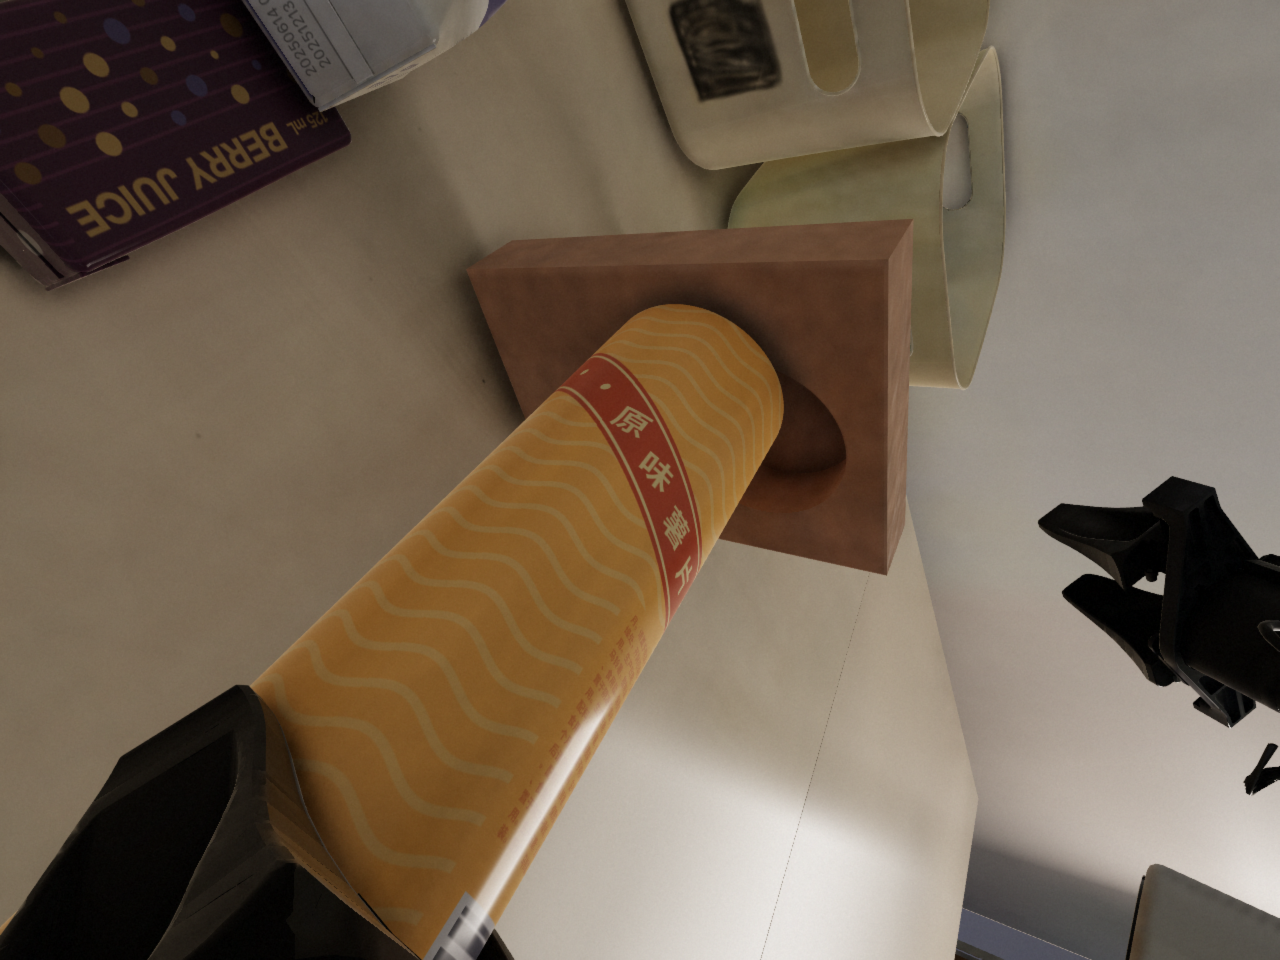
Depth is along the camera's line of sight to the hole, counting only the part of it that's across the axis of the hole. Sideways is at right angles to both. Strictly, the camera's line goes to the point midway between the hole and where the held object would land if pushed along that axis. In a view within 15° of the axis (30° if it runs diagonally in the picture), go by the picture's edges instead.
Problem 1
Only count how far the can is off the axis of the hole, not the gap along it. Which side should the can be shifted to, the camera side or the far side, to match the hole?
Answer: The far side, 10 mm.
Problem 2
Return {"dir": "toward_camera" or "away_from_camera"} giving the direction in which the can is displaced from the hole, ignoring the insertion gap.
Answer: {"dir": "toward_camera"}
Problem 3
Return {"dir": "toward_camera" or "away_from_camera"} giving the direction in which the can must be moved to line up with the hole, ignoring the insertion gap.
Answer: {"dir": "away_from_camera"}
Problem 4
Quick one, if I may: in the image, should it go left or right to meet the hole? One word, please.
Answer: right
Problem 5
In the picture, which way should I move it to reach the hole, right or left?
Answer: right
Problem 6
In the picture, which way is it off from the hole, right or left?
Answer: left
